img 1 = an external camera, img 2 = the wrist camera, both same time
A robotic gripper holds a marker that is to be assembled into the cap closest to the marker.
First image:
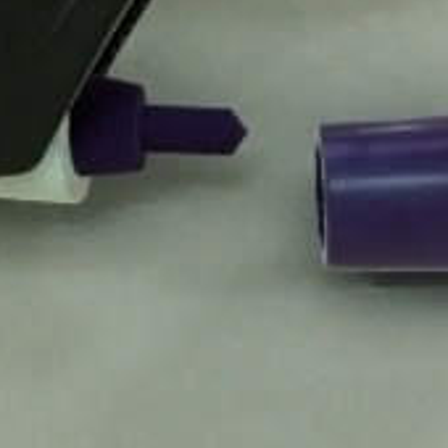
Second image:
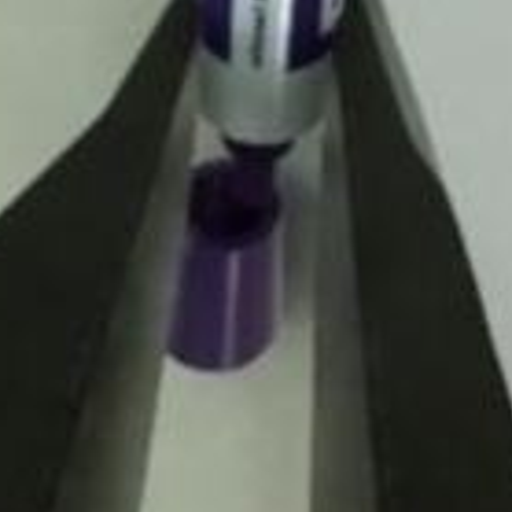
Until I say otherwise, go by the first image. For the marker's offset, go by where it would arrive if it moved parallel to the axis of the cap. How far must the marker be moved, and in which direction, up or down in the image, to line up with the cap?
6.7 mm down
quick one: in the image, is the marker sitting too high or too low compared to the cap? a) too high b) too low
a
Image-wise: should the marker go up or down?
Down
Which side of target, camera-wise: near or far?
Far.
